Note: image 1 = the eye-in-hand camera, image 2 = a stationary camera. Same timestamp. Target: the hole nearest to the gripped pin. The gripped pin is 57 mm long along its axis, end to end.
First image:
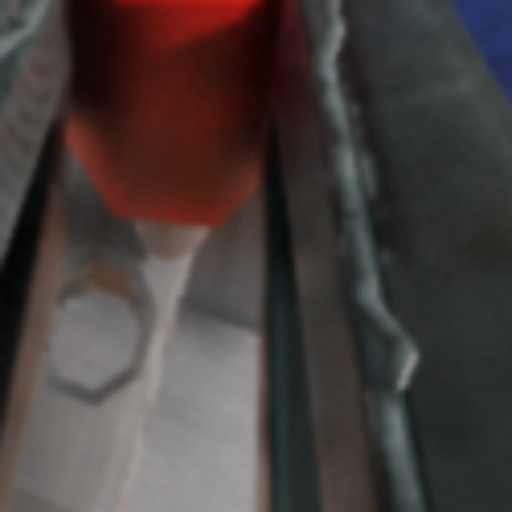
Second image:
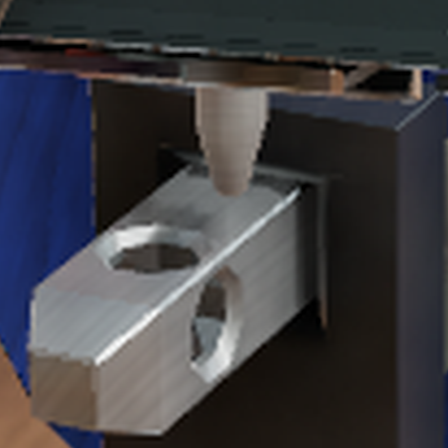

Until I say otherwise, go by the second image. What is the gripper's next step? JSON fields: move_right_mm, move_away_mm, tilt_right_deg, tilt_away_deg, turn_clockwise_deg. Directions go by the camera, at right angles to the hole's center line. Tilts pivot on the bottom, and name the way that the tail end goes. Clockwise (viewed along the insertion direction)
{"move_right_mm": -6.2, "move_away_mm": -2.9, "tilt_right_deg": -1, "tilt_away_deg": -5, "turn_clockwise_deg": 0}
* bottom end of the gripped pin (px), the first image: (170, 242)
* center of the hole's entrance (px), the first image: (93, 320)
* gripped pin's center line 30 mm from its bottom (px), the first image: (180, 69)
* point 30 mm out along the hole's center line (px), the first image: (84, 216)
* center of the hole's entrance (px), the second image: (154, 249)
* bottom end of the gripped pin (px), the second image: (230, 193)
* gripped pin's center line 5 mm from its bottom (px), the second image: (230, 133)
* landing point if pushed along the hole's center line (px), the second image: (231, 233)
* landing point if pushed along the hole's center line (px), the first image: (169, 254)

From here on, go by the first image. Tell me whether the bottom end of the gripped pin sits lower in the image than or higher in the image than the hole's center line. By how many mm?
higher, 4.0 mm

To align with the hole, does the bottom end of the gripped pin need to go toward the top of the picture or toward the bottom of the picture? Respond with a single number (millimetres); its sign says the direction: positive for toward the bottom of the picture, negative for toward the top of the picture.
4.0
